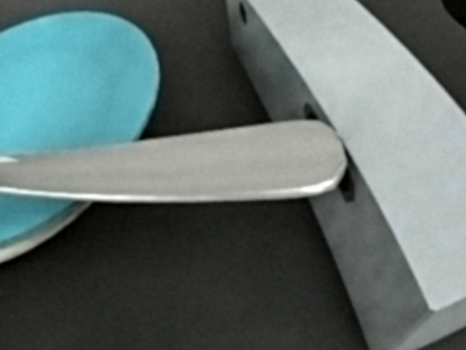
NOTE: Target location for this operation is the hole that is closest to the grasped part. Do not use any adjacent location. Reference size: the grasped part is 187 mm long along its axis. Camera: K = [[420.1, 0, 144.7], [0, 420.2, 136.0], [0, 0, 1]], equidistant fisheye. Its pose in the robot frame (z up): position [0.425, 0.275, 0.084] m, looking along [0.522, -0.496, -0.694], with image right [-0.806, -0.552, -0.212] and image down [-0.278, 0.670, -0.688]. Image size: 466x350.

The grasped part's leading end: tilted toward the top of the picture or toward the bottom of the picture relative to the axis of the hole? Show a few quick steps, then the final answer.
Leading end at (343, 150)
50 mm back along its center line: (57, 178)
If it were straight, that would be at (42, 223)
The difference has a component of 43.3 px toward the top of the picture
At about 5.79 px/mm, that's 43.3 / 5.79 = 7.5 mm
Its back end leans asin(7.5 / 50) = 9° that way, so its leading end points toward the bottom of the picture
Answer: down
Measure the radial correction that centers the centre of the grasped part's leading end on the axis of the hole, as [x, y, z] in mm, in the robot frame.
[5.6, -6.4, -9.6]
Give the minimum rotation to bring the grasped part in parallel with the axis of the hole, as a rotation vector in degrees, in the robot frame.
[2, -2, 13]
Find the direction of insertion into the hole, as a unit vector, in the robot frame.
[-0.75, -0.66, 0.00]
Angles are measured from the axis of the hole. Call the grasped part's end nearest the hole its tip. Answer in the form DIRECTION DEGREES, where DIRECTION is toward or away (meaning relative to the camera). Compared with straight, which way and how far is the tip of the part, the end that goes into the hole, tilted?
toward 10
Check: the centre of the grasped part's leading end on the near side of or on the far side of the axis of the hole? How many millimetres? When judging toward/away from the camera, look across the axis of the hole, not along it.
near side, 12.8 mm
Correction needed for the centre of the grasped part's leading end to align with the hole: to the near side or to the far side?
far side
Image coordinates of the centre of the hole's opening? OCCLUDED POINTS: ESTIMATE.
(327, 150)
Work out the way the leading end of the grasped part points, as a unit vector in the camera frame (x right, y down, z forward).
[0.96, -0.11, -0.26]
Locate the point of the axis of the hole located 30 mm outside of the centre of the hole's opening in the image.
(176, 188)
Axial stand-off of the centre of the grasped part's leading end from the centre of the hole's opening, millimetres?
2.0 mm
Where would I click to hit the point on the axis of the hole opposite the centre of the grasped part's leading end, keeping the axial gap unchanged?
(318, 152)
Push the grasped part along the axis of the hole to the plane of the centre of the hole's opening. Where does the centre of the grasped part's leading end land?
(353, 147)
